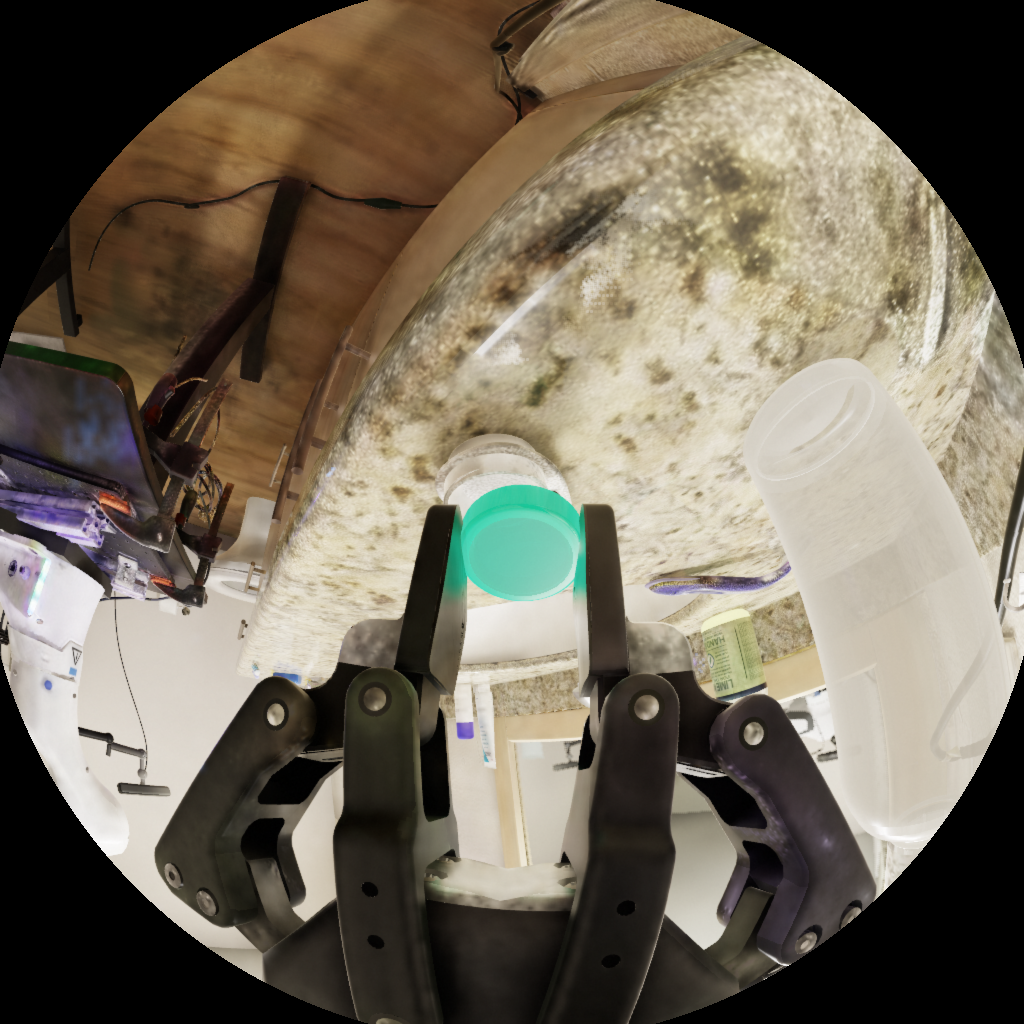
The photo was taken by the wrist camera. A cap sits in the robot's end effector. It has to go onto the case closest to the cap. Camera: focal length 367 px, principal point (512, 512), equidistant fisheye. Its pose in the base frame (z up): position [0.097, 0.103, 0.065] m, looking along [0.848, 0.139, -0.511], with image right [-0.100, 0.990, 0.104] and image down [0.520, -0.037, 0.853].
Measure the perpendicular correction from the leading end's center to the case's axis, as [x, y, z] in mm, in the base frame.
[-0.3, -5.7, 0.0]

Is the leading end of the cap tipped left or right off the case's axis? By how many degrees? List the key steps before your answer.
Leading end at (522, 537)
10 mm back along its center line: (520, 564)
If it were straight, that would be at (527, 574)
The difference has a component of 5.8 px left
At about 4.26 px/mm, that's 5.8 / 4.26 = 1.4 mm
Its rear end leans asin(1.4 / 10) = 8° that way, so its leading end points right
=> 8° right

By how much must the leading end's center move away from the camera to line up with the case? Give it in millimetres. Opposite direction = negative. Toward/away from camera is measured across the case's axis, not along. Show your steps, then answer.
Leading end at (522, 537), case at (496, 503)
Gap along the axis ≈ 10.2 mm
Pushed straight on, it lands at (517, 503)
Its miss has a component of 2.2 px farther from the camera
Scale that way ≈ 2.01 px/mm
Offset = 2.2 / 2.01 = 1.1 mm
=> -1.1

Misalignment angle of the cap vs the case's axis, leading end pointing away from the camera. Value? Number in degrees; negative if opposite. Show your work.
If it were straight, the cap would be seen about 63° from end-on
It's seen about 38° from end-on
Its rear end leans 63 - 38 = 25° closer to the camera, so its leading end points farther from the camera
=> 25

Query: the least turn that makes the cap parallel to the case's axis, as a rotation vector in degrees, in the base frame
[-12, 24, 0]
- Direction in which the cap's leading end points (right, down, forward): [0.06, -0.56, 0.83]
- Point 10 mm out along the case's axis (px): (499, 537)
